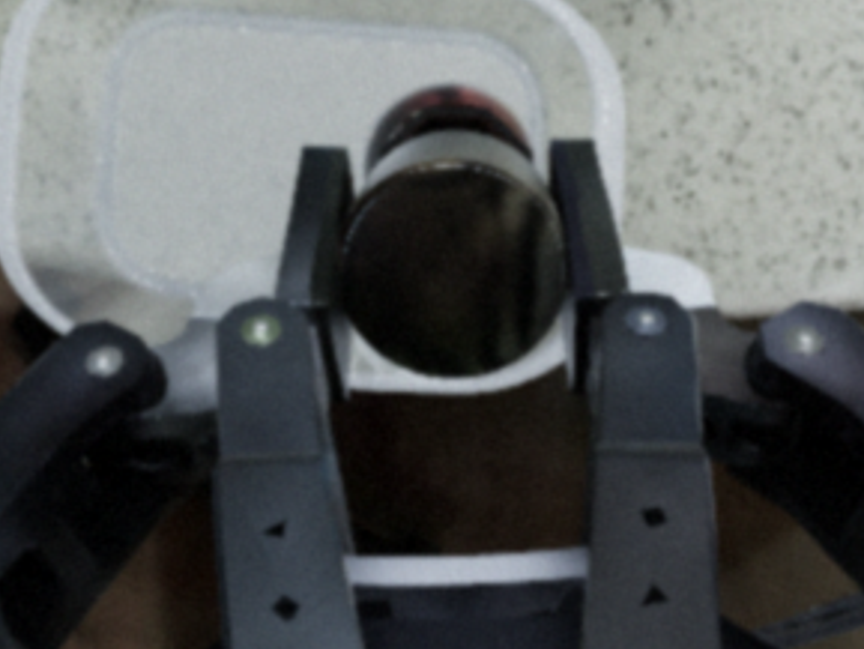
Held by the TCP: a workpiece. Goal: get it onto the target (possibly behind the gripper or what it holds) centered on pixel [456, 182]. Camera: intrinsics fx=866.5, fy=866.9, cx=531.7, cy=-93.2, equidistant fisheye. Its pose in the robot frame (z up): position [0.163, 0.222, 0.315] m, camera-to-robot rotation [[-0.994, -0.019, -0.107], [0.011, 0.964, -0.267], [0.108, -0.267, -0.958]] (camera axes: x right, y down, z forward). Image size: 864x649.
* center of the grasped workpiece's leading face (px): (455, 228)
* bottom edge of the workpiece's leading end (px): (455, 321)
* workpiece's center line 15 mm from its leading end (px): (454, 255)
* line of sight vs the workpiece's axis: 16.0°
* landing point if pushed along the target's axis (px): (454, 224)
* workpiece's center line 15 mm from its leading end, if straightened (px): (457, 238)
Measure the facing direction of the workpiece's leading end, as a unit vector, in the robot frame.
[-0.03, -0.18, -0.98]
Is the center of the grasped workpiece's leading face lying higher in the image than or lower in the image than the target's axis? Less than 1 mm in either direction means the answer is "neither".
lower
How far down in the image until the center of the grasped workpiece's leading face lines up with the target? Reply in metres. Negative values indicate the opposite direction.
-0.008
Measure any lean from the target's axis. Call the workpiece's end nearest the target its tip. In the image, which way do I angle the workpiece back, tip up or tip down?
Tip down
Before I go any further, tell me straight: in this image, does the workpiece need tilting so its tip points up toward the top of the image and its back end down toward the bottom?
No
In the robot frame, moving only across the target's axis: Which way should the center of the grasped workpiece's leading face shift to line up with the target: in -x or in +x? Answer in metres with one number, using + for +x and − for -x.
0.000
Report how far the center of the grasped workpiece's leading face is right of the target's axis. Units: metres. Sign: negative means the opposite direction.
0.000
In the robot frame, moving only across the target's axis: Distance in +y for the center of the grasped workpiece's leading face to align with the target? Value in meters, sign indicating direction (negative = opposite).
-0.008
